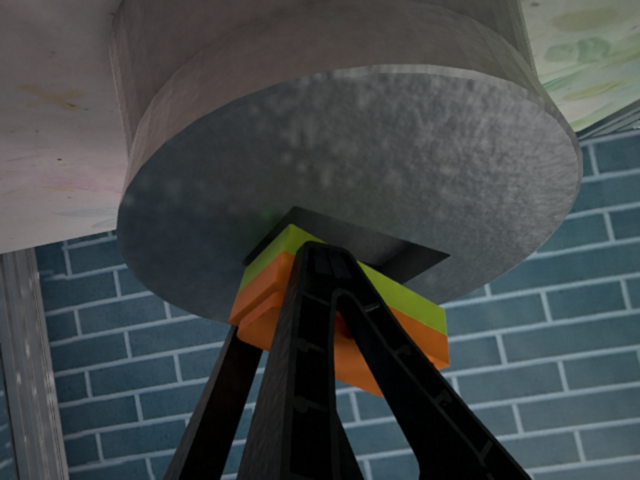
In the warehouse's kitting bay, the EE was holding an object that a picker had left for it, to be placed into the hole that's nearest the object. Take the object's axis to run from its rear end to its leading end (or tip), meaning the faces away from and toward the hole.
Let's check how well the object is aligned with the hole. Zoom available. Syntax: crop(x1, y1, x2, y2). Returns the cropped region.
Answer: crop(160, 80, 540, 460)
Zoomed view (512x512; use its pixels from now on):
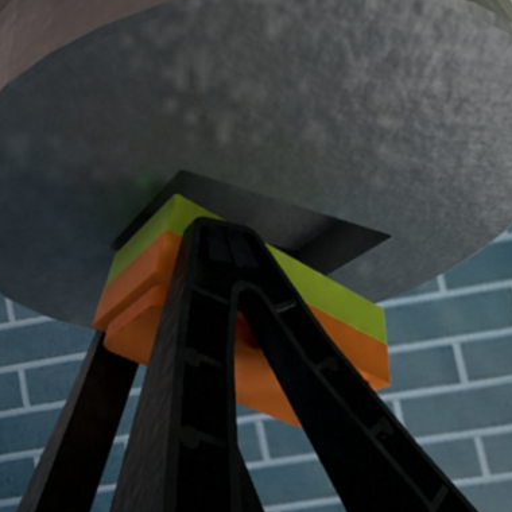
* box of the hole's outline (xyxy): [106, 168, 393, 288]
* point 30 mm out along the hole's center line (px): x=276, y=354
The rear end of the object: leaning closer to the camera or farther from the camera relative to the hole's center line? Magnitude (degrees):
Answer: 11.0 deg closer
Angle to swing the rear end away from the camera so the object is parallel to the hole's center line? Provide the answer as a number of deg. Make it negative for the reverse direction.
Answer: 11.0
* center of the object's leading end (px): x=250, y=282
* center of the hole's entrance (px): x=256, y=242
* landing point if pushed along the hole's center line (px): x=244, y=243
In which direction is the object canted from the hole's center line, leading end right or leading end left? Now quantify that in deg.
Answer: 12.8 deg right
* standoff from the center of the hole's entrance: 11 mm
